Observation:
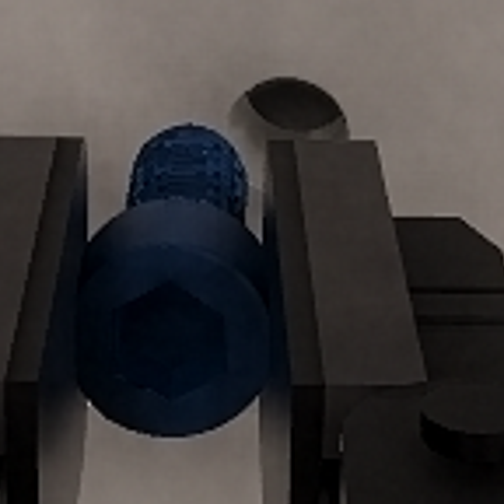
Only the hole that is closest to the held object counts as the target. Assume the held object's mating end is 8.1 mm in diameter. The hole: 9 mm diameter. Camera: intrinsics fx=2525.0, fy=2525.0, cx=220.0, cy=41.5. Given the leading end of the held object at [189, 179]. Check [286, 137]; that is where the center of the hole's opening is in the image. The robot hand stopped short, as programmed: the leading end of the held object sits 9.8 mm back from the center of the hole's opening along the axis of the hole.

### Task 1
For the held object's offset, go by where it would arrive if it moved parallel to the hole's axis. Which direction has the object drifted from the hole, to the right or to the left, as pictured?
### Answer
It has drifted to the left.
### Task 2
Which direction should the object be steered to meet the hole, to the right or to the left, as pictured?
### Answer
It should be steered to the right.
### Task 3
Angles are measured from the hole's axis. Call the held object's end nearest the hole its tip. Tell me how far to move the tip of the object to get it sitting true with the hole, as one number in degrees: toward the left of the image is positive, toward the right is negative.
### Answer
-4°
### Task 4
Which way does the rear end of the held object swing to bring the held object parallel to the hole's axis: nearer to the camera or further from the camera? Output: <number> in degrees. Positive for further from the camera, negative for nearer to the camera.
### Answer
1
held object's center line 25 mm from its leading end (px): [171, 322]
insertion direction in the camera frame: [0.10, -0.29, 0.95]
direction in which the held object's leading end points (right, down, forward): [0.03, -0.29, 0.96]
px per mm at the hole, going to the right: 13.6
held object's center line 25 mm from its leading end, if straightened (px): [145, 322]
